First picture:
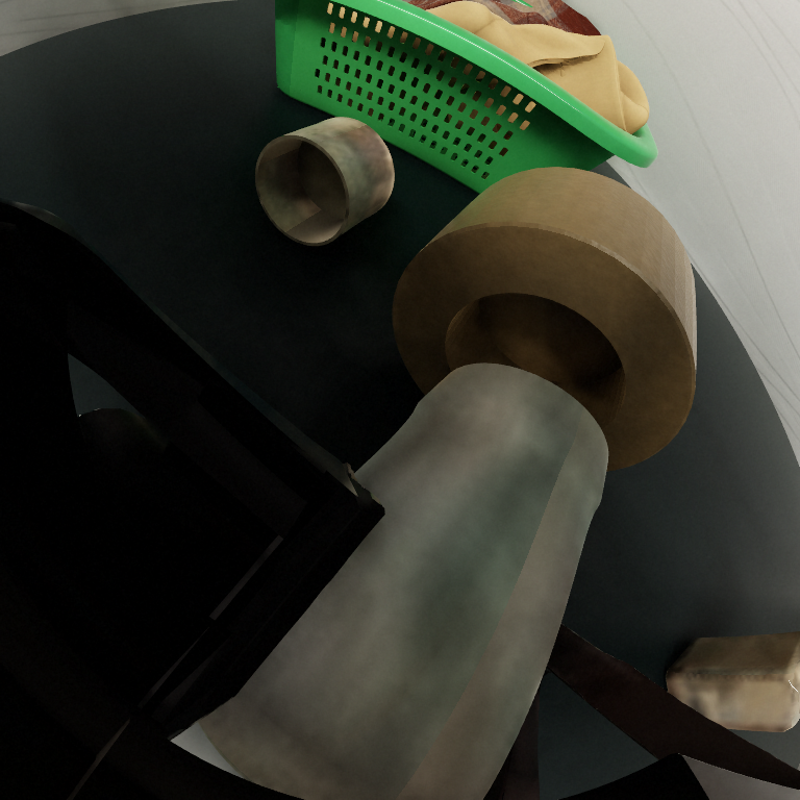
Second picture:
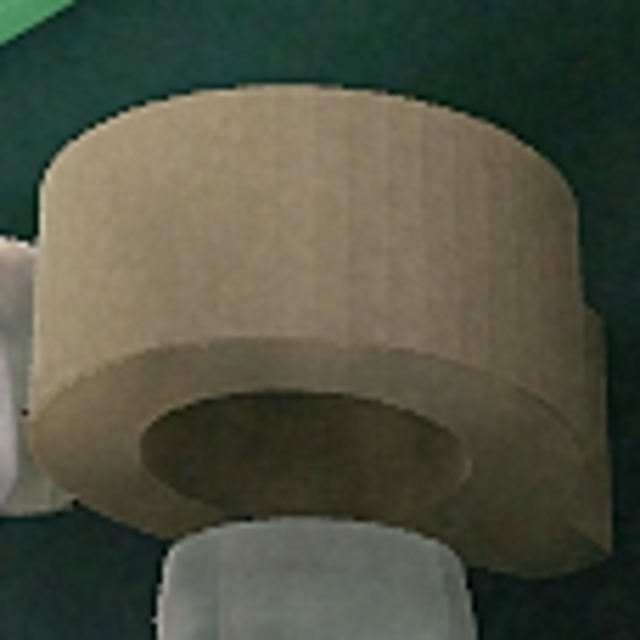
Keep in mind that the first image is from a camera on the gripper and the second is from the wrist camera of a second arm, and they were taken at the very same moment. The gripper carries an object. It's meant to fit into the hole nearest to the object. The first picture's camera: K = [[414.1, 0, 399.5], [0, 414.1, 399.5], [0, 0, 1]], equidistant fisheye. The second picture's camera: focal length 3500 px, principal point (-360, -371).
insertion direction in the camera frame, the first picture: [0.50, -0.70, 0.51]
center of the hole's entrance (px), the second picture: (303, 458)
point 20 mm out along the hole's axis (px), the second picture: (302, 577)
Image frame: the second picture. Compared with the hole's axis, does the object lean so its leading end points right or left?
left
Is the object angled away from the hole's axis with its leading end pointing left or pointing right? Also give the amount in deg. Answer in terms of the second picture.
left, 2 degrees
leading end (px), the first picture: (520, 432)
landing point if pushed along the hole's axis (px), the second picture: (313, 450)
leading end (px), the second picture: (312, 564)
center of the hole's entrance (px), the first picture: (531, 375)
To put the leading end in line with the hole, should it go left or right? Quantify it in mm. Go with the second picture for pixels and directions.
left, 1.6 mm
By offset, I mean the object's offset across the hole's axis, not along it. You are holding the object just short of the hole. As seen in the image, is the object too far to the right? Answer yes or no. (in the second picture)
Yes
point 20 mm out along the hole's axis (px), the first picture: (505, 429)
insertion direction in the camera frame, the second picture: [0.12, -0.81, 0.58]
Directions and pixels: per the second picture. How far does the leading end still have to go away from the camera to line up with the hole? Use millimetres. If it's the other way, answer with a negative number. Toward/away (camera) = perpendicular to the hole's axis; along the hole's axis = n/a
3.2
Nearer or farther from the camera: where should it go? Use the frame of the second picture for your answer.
farther
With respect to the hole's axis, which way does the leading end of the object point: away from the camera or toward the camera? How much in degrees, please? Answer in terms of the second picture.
toward, 4 degrees
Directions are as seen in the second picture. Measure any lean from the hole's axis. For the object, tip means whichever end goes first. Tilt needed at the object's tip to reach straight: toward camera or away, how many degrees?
Away, 4°
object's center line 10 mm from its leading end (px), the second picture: (314, 627)
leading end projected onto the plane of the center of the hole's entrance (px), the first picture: (543, 380)
